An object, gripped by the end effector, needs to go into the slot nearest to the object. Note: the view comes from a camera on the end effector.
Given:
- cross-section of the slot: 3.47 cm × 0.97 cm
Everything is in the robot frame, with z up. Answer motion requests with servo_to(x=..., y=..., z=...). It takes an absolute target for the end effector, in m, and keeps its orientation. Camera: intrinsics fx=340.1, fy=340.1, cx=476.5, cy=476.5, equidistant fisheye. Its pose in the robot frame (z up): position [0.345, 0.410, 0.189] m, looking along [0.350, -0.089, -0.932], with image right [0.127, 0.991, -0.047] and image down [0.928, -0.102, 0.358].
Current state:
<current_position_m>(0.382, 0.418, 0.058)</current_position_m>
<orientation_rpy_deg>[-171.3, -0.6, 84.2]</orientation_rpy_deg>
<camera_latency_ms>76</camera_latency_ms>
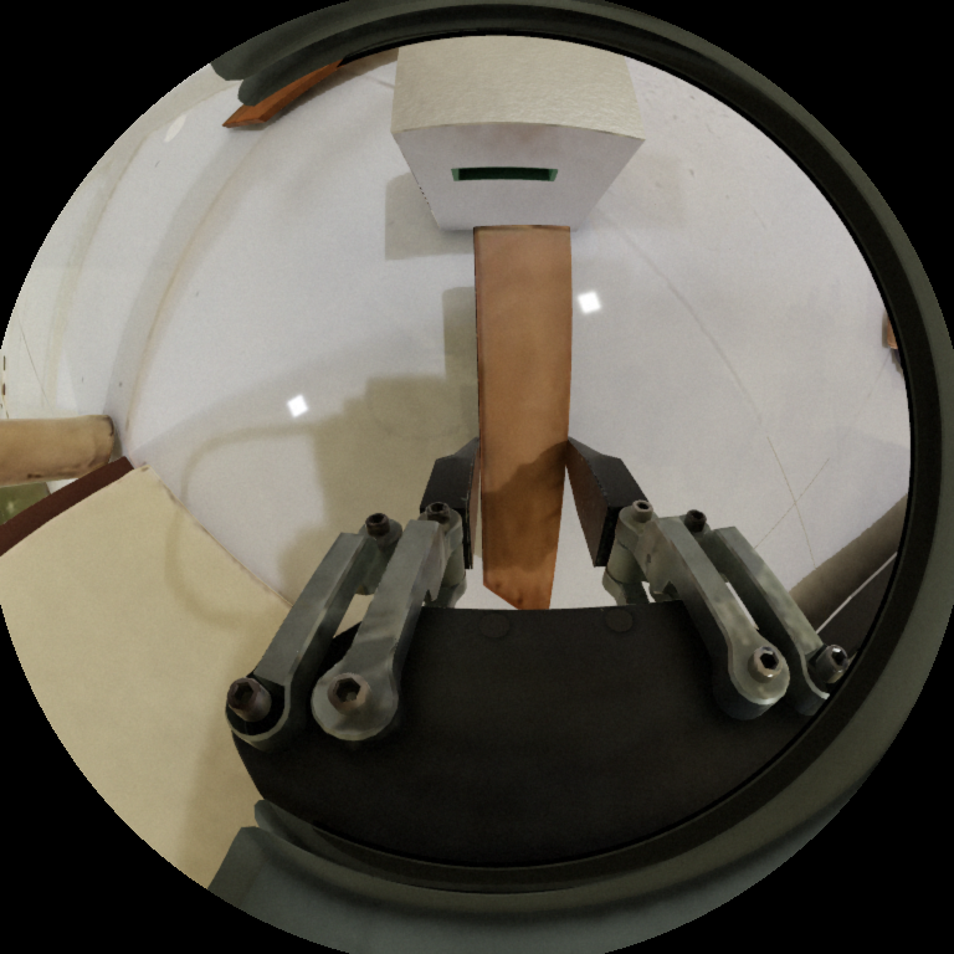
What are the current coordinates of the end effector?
(0.382, 0.418, 0.058)

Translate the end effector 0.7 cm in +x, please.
servo_to(x=0.389, y=0.418, z=0.058)
